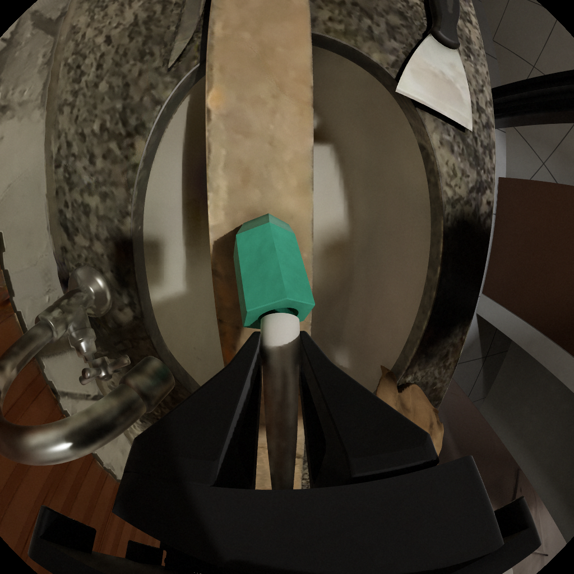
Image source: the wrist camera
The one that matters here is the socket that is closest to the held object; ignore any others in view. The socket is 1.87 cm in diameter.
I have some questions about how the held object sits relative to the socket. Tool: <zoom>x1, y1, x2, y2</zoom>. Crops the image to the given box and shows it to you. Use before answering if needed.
<zoom>150, 260, 340, 450</zoom>
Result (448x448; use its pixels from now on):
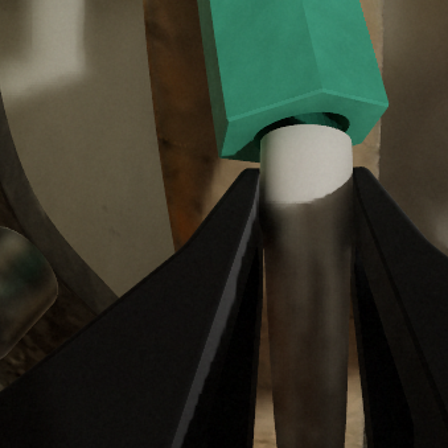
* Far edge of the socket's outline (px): [305, 150]
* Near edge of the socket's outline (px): [297, 114]

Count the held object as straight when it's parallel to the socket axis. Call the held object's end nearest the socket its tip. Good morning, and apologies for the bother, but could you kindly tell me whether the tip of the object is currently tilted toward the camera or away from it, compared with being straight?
Away

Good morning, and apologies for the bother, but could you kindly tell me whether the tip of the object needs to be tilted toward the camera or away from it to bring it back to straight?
Toward
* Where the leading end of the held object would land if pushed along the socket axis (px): [302, 129]
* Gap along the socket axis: 3.1 mm
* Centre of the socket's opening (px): [301, 133]
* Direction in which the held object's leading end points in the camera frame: [-0.02, -0.85, 0.53]

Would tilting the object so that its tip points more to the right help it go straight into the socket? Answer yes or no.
no
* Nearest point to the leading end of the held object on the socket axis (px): [304, 148]
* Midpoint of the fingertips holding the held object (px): [305, 192]
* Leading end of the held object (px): [306, 144]
